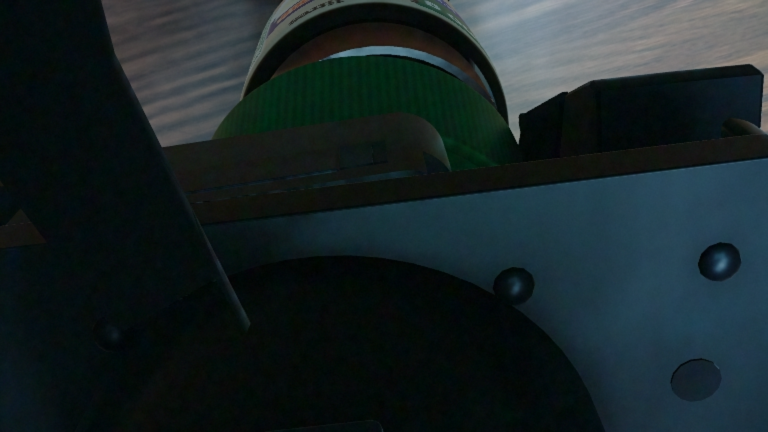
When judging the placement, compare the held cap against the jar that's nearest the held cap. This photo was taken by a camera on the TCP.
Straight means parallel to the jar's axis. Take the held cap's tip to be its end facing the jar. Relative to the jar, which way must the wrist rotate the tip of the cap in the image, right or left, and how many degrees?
Left, 2 degrees

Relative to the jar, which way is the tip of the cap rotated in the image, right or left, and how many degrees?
Right, 2 degrees

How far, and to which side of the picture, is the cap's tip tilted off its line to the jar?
2° to the right

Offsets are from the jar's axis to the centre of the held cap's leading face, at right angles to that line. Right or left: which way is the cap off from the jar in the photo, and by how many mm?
Left, 4.2 mm

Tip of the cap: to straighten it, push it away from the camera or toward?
Away

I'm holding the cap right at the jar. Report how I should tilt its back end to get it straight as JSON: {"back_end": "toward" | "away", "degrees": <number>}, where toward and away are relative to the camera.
{"back_end": "toward", "degrees": 12}

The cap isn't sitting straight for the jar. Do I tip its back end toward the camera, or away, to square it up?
Toward
